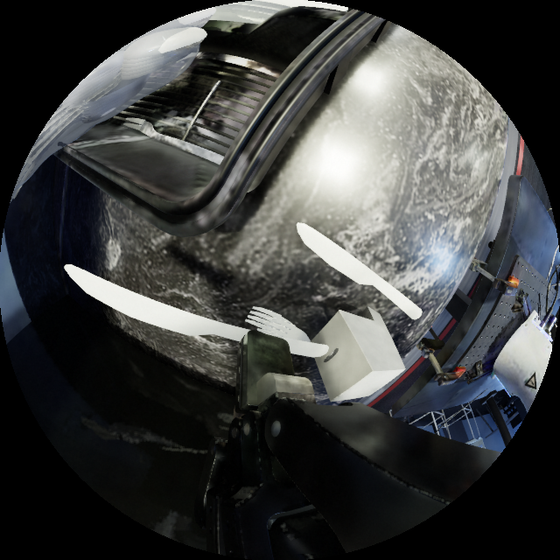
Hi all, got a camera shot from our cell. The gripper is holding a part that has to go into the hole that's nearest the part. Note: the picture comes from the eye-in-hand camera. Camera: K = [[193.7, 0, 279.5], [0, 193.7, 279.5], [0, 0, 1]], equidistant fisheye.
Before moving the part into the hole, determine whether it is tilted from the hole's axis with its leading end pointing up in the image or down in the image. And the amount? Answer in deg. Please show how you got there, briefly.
Leading end at (325, 352)
50 mm back along its center line: (251, 339)
If it were straight, that would be at (250, 339)
The difference has a component of 0.8 px up in the image
At about 2.04 px/mm, that's 0.8 / 2.04 = 0.4 mm
Its tail end leans asin(0.4 / 50) = 0° that way
Answer: 0°
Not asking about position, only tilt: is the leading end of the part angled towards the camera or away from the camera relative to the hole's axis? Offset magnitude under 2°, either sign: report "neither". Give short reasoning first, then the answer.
Leading end at (325, 352)
50 mm back along its center line: (251, 339)
If it were straight, that would be at (250, 339)
The difference has a component of 0.5 px towards the camera
At about 0.77 px/mm, that's 0.5 / 0.77 = 0.6 mm
Its tail end leans asin(0.6 / 50) = 1° that way, so its leading end points away from the camera
Answer: neither
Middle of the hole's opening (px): (331, 355)
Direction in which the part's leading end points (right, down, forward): [0.84, 0.32, 0.43]
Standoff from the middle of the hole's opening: 2.8 mm
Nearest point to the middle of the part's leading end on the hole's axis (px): (328, 355)
